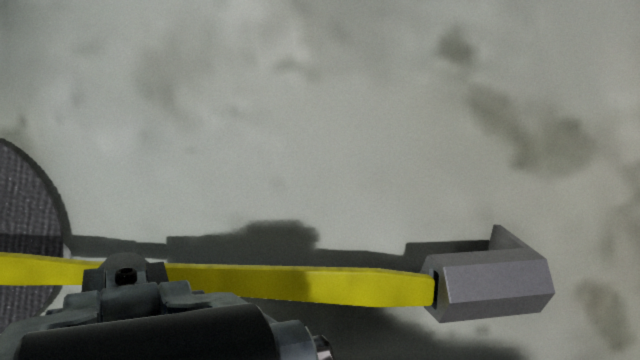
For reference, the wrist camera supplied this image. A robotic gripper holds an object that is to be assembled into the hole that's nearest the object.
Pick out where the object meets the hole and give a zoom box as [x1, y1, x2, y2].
[280, 170, 470, 360]
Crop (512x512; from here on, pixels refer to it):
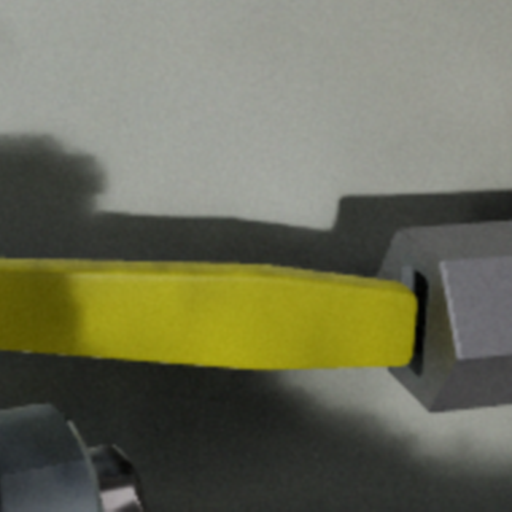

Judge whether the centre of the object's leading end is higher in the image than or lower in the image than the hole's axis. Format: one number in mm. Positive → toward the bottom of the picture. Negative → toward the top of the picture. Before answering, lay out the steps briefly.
Leading end at [410, 324], hole at [412, 318]
Gap along the axis ≈ 2.1 mm
Pushed straight in, it lands at [424, 323]
Its miss has a component of 5.2 px toward the bottom of the picture
Scale that way ≈ 7.69 px/mm
Offset = 5.2 / 7.69 = 0.7 mm
So: 0.7

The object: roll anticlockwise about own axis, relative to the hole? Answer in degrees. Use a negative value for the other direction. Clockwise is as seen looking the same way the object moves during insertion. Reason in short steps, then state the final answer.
Across its leading end, its midline runs from [406, 361] to [413, 286]
Matched to the hole, that would run from [405, 360] to [415, 288]
So it's rolled about 6° anticlockwise
So: 6

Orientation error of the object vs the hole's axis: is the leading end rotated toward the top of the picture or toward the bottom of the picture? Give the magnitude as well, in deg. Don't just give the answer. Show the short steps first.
Leading end at [410, 324]
50 mm back along its center line: [34, 303]
If it were straight, that would be at [39, 357]
The difference has a component of 55.4 px toward the top of the picture
At about 8.11 px/mm, that's 55.4 / 8.11 = 6.8 mm
Its back end leans asin(6.8 / 50) = 8° that way, so its leading end points toward the bottom of the picture
So: 8° down

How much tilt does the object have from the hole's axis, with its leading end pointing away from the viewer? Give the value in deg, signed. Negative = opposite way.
-8

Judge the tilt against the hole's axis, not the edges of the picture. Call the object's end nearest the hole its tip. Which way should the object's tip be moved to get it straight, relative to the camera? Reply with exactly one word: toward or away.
away

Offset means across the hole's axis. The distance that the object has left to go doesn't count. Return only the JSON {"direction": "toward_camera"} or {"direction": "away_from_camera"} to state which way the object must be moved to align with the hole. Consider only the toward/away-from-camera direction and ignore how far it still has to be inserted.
{"direction": "away_from_camera"}

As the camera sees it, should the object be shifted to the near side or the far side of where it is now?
the far side

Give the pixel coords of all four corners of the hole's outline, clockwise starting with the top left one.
[403, 259], [428, 279], [421, 379], [396, 355]

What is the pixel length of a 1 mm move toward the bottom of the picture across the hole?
7.6

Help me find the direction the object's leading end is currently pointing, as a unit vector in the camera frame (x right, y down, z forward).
[1.00, 0.07, 0.06]
